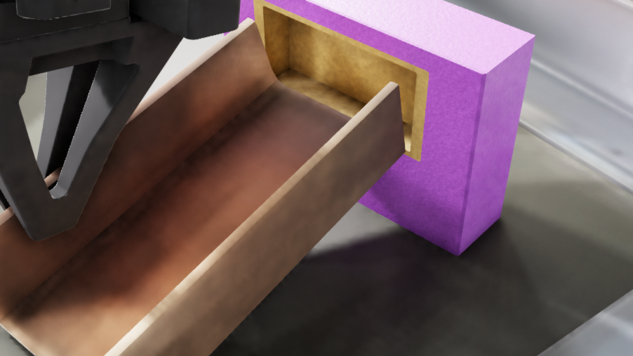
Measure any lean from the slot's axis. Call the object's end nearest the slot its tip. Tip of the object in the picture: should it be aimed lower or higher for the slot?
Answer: lower

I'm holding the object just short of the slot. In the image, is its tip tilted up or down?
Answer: Up

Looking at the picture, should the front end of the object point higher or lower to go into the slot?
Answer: lower

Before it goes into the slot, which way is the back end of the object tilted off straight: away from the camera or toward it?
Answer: The back end is tilted 9° away from the camera.

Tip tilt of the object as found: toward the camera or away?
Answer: As found, the tip is tilted 9° toward the camera.

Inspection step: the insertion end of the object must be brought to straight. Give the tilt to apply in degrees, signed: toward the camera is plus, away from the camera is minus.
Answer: -9°
